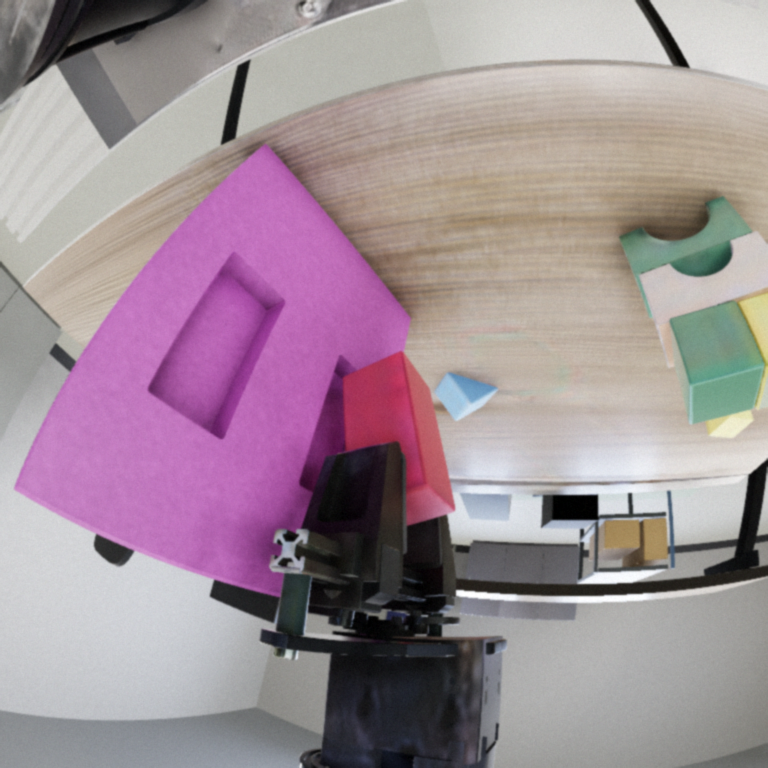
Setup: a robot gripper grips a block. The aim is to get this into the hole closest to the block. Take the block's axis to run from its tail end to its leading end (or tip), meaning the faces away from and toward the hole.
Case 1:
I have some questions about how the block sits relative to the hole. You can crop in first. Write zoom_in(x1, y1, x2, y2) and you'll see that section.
zoom_in(200, 310, 500, 610)
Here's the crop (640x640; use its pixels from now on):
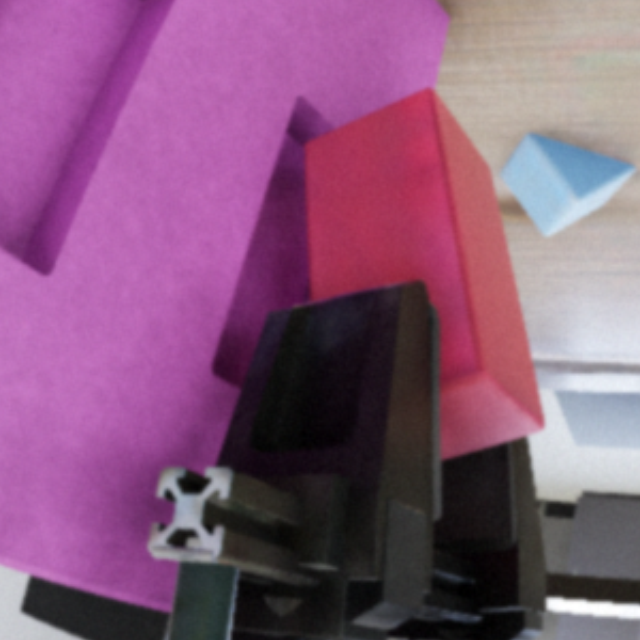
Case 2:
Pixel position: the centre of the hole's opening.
(304, 257)
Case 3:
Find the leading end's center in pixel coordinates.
(348, 303)
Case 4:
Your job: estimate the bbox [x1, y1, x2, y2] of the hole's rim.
[209, 92, 377, 427]
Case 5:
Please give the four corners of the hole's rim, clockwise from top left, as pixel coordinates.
(298, 92), (377, 169), (314, 427), (209, 372)
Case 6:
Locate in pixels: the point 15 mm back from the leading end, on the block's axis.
(418, 277)
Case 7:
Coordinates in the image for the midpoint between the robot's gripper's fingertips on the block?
(412, 337)
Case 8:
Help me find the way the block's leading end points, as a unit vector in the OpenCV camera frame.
[-0.88, 0.38, 0.30]
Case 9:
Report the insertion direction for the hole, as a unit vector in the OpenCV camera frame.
[-0.82, 0.16, 0.55]
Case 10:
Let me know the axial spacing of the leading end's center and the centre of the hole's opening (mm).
11
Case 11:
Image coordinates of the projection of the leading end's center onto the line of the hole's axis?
(348, 252)
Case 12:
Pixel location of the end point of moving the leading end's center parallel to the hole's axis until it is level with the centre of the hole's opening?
(304, 306)
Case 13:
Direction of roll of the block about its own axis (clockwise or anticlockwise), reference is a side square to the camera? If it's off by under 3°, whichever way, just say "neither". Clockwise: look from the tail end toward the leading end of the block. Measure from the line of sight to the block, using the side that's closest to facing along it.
Clockwise
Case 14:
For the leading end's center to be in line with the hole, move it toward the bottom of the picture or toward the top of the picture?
Up
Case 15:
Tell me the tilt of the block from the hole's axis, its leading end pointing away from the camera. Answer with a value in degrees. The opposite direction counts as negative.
-14
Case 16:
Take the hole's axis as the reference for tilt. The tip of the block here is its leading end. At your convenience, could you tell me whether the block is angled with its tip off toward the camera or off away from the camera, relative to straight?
Toward
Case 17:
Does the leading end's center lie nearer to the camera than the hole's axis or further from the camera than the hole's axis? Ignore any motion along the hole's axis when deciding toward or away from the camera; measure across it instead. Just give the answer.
Nearer
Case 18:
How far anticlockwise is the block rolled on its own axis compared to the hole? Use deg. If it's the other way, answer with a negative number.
1
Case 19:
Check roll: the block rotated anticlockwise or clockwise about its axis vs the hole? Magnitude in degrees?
1° anticlockwise
